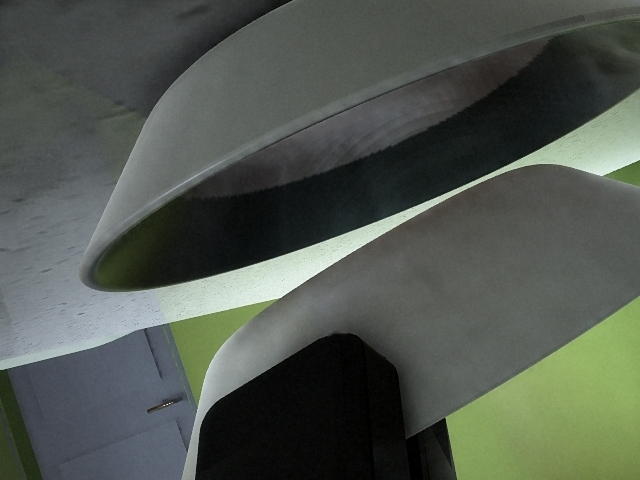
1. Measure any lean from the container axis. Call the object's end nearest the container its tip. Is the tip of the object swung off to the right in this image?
No.
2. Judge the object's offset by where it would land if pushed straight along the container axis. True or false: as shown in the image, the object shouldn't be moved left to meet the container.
True
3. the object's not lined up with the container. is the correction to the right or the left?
to the right
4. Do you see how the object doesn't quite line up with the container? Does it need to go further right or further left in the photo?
It needs to go further right.
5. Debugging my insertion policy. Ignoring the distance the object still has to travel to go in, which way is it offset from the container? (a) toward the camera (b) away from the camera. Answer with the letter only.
b
